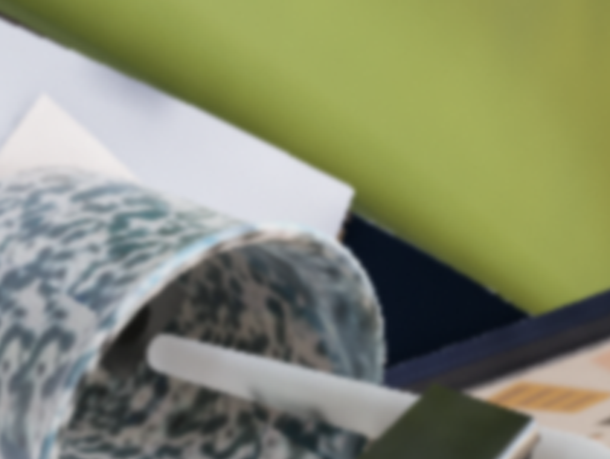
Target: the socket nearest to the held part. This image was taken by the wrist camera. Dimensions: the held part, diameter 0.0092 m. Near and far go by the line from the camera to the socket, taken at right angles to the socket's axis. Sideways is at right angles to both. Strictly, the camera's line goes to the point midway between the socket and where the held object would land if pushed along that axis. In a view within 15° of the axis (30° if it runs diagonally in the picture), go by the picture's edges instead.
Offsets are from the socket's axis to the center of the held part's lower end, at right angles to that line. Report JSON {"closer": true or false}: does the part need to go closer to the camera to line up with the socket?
{"closer": true}
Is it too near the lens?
No
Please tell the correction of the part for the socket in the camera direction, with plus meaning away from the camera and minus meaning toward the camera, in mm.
-8 mm
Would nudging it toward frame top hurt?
No
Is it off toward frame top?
No
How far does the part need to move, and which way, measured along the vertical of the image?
3 mm toward the top
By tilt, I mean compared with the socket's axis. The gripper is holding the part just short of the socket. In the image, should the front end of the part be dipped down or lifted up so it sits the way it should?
up
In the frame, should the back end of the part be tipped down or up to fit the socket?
down
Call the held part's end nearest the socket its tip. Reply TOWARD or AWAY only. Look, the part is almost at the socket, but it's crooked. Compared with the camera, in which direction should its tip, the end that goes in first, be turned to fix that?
TOWARD
